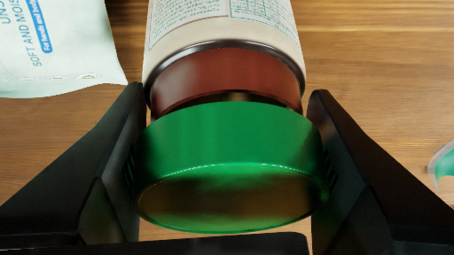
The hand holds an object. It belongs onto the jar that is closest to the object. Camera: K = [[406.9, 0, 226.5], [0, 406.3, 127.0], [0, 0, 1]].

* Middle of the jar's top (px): (228, 137)
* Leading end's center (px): (228, 153)
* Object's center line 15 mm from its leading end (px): (230, 191)
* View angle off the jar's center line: 59°
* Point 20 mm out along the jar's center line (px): (231, 185)
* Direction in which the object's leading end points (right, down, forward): [-0.05, -0.86, 0.51]
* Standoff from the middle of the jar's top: 8.0 mm
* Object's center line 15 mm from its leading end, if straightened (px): (231, 190)
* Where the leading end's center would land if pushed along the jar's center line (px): (227, 134)
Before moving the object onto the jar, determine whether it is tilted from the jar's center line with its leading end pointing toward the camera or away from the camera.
Toward
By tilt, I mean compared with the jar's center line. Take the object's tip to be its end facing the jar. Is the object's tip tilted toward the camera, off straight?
Yes.
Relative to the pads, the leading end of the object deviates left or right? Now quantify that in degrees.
3° left
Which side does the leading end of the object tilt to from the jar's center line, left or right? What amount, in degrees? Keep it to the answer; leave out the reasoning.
1° right
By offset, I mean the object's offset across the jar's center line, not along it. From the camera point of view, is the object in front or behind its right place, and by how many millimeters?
In front, 2.4 mm
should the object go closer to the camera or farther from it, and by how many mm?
farther from the camera, 2.4 mm
